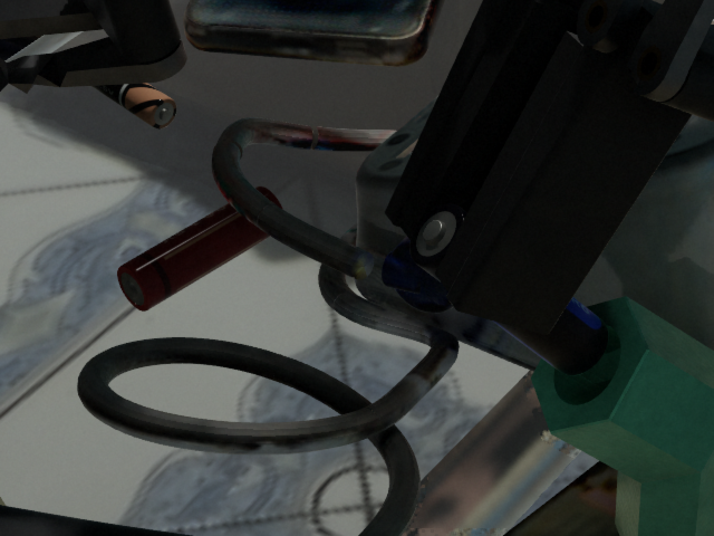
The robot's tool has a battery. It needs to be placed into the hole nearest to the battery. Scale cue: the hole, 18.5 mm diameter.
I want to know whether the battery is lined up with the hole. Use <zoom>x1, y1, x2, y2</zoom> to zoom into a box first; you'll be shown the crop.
<zoom>494, 240, 714, 460</zoom>
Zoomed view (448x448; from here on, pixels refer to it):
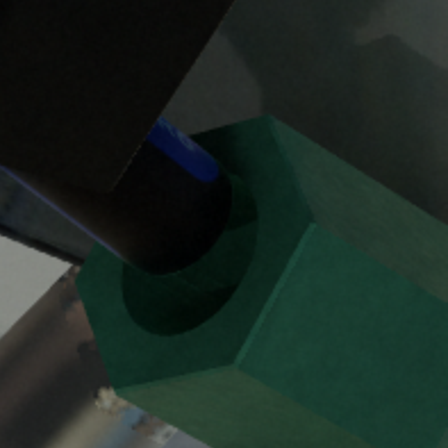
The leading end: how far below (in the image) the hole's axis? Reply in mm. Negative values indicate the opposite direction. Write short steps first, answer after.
Leading end at (180,218), hole at (188,252)
Gap along the axis ≈ 2.5 mm
Pushed straight in, it lands at (196,227)
Its miss has a component of 25.2 px up in the image
Scale that way ≈ 9.7 px/mm
Offset = 25.2 / 9.7 = 2.6 mm
Answer: -2.6
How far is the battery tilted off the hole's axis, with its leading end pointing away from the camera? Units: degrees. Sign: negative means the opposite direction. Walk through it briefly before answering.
If it were straight, the battery would be seen about 50° from end-on
It's seen about 47° from end-on
Its rear end leans 50 - 47 = 3° towards the camera, so its leading end points away from the camera
Answer: 3
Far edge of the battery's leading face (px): (140,194)
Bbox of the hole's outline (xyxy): [121, 170, 258, 335]
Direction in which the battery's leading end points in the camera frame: [0.65, 0.48, 0.59]
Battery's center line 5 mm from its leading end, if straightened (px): (148,198)
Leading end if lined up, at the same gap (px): (172,242)
